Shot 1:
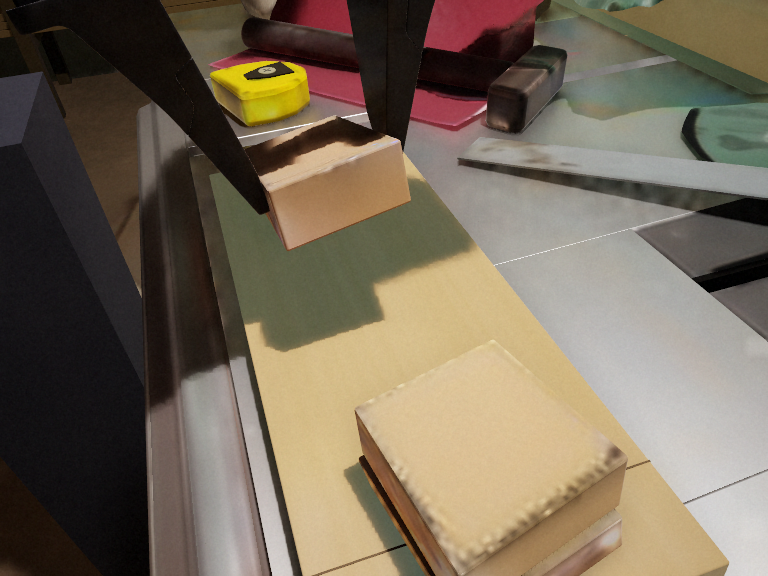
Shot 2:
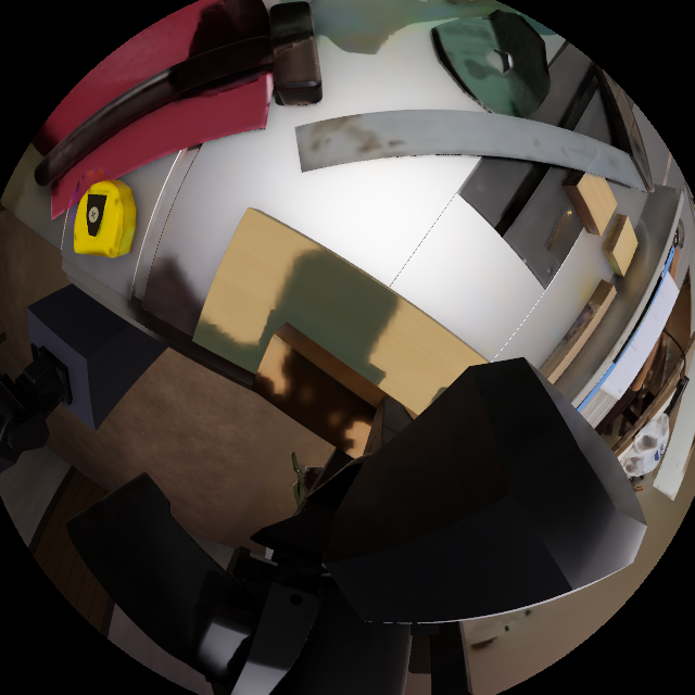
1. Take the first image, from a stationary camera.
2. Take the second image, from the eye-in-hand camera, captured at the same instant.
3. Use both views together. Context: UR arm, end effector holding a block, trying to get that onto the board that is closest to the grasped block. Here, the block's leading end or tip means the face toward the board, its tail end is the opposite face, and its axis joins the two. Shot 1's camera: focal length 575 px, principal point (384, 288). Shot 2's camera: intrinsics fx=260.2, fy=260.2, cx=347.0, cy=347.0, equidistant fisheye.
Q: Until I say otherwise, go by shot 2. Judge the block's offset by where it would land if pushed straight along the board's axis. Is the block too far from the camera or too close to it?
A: Too close to the camera, by 7.9 mm.

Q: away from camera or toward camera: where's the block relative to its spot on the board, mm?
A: toward camera, 7.9 mm

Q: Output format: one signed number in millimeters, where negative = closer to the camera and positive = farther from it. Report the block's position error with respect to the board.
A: -7.9

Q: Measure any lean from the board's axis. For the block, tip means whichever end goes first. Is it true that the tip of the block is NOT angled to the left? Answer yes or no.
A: yes

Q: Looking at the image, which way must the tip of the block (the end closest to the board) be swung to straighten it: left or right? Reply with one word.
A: left

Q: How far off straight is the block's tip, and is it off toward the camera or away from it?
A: 6°, away from the camera

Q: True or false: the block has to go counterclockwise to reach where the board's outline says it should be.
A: False.

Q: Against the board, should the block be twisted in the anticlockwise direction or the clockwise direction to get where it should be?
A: clockwise

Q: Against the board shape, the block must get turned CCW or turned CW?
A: CW

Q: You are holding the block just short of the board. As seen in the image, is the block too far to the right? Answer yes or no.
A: No
